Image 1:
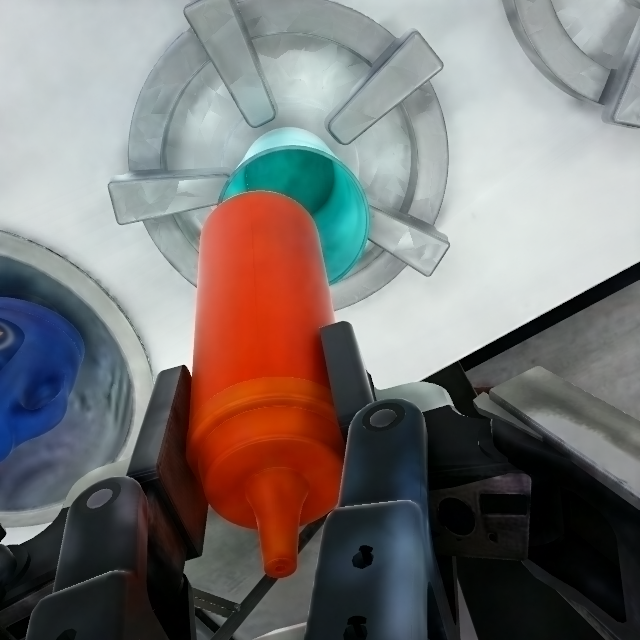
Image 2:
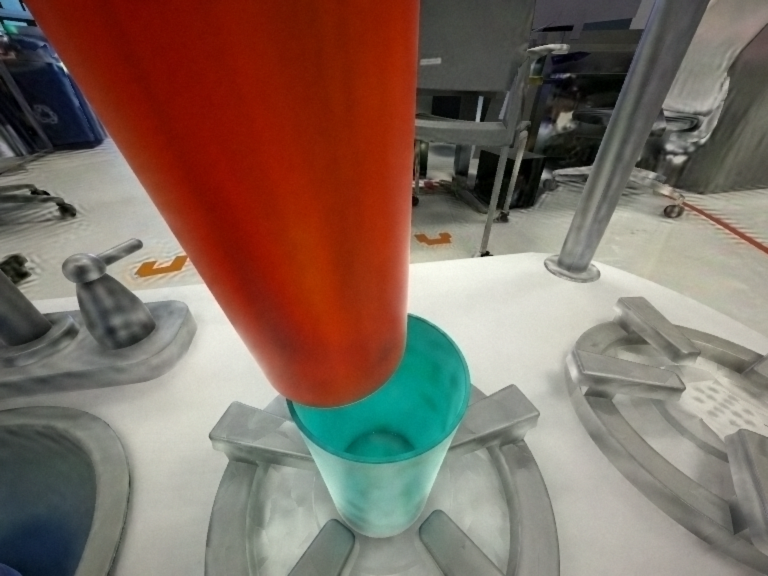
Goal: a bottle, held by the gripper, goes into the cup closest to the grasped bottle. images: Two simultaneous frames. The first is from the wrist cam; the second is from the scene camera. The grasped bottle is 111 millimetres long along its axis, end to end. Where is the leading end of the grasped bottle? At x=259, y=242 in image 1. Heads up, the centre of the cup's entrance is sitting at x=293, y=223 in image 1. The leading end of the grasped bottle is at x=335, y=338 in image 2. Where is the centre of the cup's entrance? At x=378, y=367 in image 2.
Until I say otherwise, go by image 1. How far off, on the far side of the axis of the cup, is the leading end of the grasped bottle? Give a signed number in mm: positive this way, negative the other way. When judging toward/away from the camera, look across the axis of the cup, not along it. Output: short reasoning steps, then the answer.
Image 1: leading end at x=259, y=242, cup at x=293, y=223
Image 2: leading end at x=335, y=338, cup at x=378, y=367
Let g be the gap along the axis, d the offset away from image 1's camera, and s the offset to the right in image 1
s ≈ -10.5 mm
In image 1 it looks 4.7 mm out along the axis: 0.28 g + 0.96 d + 0.08 s = 4.7
In image 2 it looks 7.2 mm out along the axis: 0.63 g - 0.71 d - 0.3 s = 7.2
Solving: g = 9.7 mm, d = 2.9 mm
So: 2.9
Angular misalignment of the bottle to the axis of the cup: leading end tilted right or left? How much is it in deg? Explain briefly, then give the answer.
Leading end at x=259, y=242
50 mm back along its center line: x=268, y=347
If it were straight, that would be at x=255, y=309
The difference has a component of 11.5 px right
At about 4.2 px/mm, that's 11.5 / 4.2 = 2.7 mm
Its back end leans asin(2.7 / 50) = 3° that way, so its leading end points left
So: Left, 3 degrees
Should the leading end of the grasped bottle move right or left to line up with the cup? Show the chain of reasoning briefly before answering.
Leading end at x=259, y=242, cup at x=293, y=223
Gap along the axis ≈ 9.7 mm
Pushed straight in, it lands at x=260, y=233
Its miss has a component of 33.2 px left
Scale that way ≈ 3.17 px/mm
Offset = 33.2 / 3.17 = 10.5 mm
So: Right
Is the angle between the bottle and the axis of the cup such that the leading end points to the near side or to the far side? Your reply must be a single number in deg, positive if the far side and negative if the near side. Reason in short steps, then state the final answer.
Leading end at x=259, y=242
50 mm back along its center line: x=268, y=347
If it were straight, that would be at x=255, y=309
The difference has a component of 40.8 px to the far side
At about 3.78 px/mm, that's 40.8 / 3.78 = 10.8 mm
Its back end leans asin(10.8 / 50) = 12° that way, so its leading end points to the near side
So: -12
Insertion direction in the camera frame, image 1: [-0.06, -0.42, 0.91]
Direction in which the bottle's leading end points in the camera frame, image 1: [-0.11, -0.60, 0.79]
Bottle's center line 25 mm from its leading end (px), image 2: x=316, y=268
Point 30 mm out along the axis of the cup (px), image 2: x=377, y=273
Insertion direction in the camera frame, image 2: [0.00, 0.81, 0.59]
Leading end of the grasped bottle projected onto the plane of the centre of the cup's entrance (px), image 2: x=338, y=364
